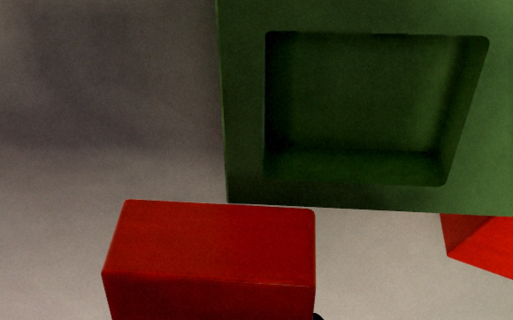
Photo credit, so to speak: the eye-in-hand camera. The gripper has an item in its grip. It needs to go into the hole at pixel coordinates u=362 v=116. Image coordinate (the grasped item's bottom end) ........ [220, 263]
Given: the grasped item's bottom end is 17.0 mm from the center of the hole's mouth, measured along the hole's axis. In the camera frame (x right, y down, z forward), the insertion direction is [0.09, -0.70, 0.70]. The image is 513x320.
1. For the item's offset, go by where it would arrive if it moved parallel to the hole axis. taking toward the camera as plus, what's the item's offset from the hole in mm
-21 mm

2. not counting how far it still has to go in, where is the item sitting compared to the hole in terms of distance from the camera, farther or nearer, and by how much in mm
farther, 21 mm

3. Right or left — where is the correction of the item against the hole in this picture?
Right

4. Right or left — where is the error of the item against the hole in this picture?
Left

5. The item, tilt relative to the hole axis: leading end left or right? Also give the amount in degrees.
0.0°

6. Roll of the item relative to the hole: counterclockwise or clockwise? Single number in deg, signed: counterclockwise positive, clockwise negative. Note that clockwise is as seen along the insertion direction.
-0.3

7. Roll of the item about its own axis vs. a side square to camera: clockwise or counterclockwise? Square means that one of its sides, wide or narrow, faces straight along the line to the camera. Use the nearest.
counterclockwise

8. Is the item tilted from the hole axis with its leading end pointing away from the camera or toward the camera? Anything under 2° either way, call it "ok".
away

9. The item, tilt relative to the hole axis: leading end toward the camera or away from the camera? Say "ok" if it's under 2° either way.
away
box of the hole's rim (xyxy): [262, 30, 492, 187]
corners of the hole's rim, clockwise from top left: [262, 30], [492, 36], [444, 187], [262, 179]
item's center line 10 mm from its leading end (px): [214, 311]
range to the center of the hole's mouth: 10.9 cm
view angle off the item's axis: 51.8°
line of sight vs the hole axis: 42.6°
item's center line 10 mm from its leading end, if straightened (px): [214, 313]
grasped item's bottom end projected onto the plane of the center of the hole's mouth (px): [229, 191]
